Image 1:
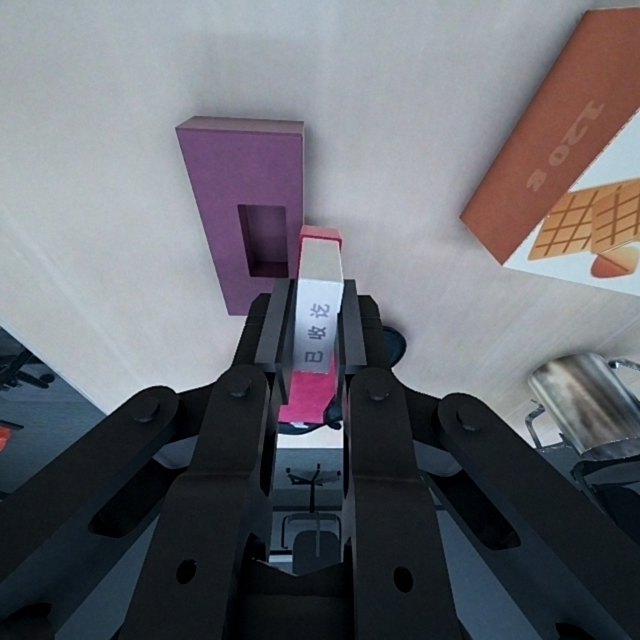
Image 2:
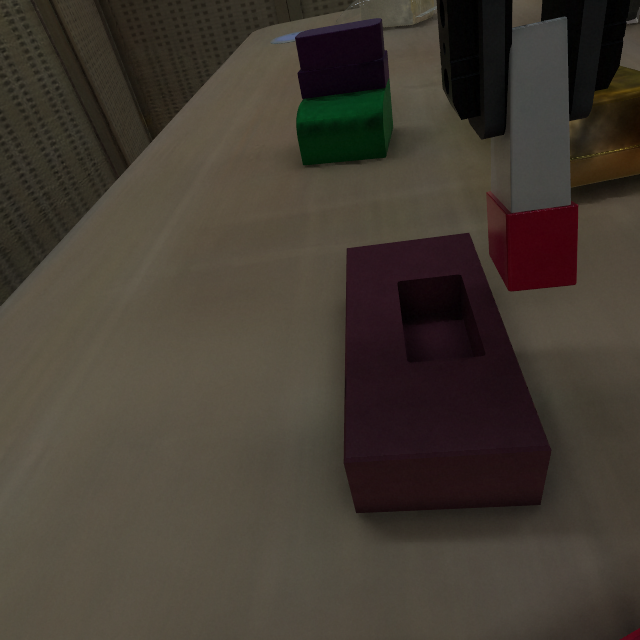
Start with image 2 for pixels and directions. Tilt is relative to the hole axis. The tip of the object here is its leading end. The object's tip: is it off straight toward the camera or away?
Toward, by 16°.
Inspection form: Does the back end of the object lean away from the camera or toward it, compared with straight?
The back end leans 16° away from the camera.
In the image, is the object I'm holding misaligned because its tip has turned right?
Yes
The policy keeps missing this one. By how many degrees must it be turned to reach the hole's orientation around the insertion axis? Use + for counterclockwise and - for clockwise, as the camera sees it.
4°
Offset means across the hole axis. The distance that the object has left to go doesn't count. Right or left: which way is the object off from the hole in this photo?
It's off to the right.
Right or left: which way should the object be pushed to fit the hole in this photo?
It should be pushed to the left.
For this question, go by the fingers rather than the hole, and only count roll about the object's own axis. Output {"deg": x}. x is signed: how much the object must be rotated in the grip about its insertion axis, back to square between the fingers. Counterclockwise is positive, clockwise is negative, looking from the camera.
{"deg": 6}
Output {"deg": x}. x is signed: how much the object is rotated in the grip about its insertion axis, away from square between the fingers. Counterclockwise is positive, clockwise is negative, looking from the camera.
{"deg": -6}
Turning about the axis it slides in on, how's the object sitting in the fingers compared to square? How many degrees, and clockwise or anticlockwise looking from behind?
6 degrees clockwise
